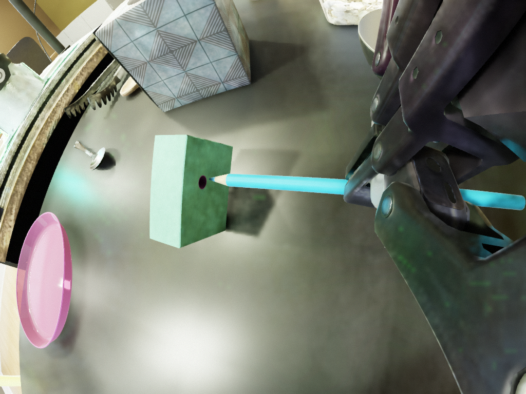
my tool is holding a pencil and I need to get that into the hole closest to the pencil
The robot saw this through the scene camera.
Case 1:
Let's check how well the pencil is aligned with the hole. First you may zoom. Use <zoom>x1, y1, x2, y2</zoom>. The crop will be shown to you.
<zoom>170, 130, 270, 230</zoom>
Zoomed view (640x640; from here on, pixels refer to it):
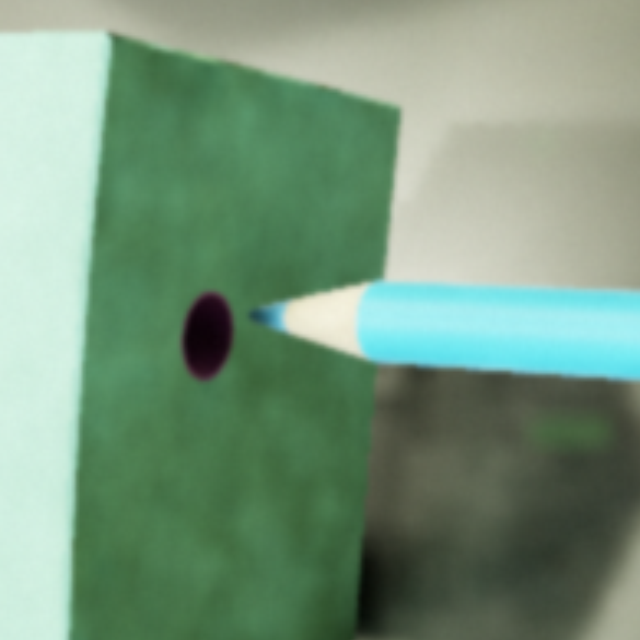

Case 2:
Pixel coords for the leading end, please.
[250, 315]

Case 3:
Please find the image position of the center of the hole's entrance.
[208, 336]

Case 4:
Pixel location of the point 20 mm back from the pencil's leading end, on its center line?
[431, 324]

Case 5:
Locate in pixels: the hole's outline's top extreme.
[213, 294]

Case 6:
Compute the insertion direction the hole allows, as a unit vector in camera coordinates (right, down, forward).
[-0.93, -0.13, 0.34]

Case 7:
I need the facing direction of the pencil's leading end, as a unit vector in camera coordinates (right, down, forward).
[-0.90, -0.08, 0.42]

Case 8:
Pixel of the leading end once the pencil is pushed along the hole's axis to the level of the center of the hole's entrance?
[214, 310]

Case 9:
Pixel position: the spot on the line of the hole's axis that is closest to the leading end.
[244, 340]

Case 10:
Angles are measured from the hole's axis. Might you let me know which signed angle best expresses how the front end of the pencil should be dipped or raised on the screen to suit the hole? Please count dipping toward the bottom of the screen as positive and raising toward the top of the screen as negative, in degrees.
-3°

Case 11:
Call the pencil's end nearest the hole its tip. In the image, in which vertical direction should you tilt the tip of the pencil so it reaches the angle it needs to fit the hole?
Up

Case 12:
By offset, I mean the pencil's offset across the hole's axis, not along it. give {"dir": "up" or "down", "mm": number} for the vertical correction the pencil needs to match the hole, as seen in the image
{"dir": "down", "mm": 2.4}

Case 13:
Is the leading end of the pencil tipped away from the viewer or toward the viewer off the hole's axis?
away
